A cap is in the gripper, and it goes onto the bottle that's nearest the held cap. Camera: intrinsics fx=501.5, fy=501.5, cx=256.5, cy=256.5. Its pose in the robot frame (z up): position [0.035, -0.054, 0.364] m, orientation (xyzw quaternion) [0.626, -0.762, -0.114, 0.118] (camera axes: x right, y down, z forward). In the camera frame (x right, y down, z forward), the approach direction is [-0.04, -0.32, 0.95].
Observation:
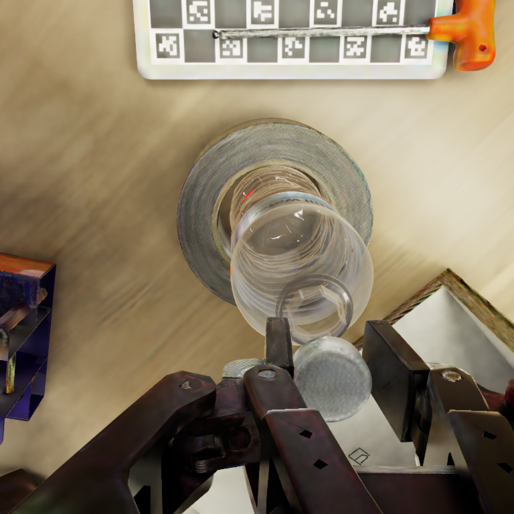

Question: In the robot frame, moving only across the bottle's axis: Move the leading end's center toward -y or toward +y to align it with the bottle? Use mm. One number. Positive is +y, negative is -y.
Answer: -1.1
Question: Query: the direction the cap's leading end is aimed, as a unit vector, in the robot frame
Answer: [-0.03, 0.02, -1.00]
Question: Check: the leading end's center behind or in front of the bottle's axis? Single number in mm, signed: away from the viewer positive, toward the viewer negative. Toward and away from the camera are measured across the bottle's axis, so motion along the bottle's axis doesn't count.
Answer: +10.3
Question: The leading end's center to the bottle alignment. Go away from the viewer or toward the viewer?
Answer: Toward
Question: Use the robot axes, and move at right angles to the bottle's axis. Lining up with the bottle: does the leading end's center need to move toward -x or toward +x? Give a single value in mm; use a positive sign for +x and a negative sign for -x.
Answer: +10.5
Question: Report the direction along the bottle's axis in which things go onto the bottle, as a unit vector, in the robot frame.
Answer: [0.00, 0.00, -1.00]
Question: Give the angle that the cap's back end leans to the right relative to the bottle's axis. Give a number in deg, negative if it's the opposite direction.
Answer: +2
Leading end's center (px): (326, 372)
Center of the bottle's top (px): (317, 320)
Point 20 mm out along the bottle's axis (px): (326, 347)
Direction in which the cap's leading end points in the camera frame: [-0.06, -0.29, 0.96]
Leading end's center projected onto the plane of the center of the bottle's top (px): (318, 346)
